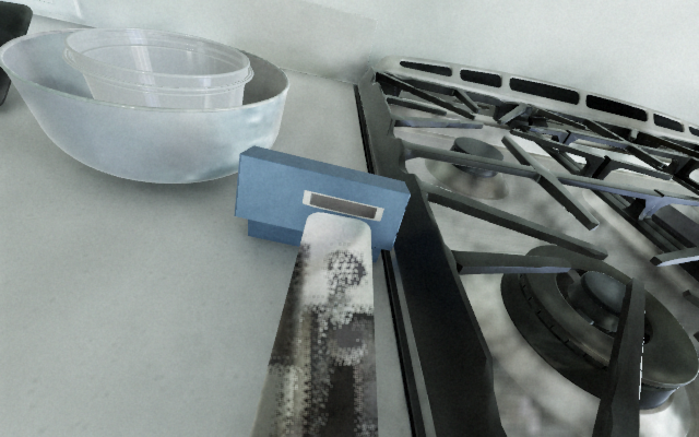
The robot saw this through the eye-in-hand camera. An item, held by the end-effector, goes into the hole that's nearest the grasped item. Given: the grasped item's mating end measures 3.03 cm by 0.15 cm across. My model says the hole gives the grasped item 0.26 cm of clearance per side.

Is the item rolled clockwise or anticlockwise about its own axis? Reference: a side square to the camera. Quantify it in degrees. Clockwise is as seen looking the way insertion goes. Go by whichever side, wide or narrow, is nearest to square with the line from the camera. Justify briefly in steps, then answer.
Across its leading end, its midline runs from (315, 212) to (364, 221)
Square to the camera, that would run from (314, 214) to (364, 219)
So it's rolled about 5° clockwise
Answer: clockwise, 5 degrees
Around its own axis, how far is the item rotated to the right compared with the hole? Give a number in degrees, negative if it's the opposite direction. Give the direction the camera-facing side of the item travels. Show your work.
Across its leading end, its midline runs from (315, 212) to (364, 221)
Matched to the hole, that would run from (315, 211) to (364, 221)
So it's rolled about 1° to the left
Answer: -1
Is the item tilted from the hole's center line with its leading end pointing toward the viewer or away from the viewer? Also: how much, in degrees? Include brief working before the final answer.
If it were straight, the item would be seen about 24° from end-on
It's seen about 38° from end-on
Its back end leans 38 - 24 = 14° away from the viewer, so its leading end points toward the viewer
Answer: toward, 14 degrees
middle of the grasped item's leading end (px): (339, 216)
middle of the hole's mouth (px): (343, 206)
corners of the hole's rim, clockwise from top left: (311, 192), (377, 208), (374, 219), (308, 204)
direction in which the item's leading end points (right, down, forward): [0.04, -0.62, 0.78]
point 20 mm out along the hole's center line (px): (341, 222)
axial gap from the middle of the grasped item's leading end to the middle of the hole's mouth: 14.5 mm
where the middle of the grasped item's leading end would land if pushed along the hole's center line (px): (341, 205)
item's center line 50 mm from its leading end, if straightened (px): (331, 277)
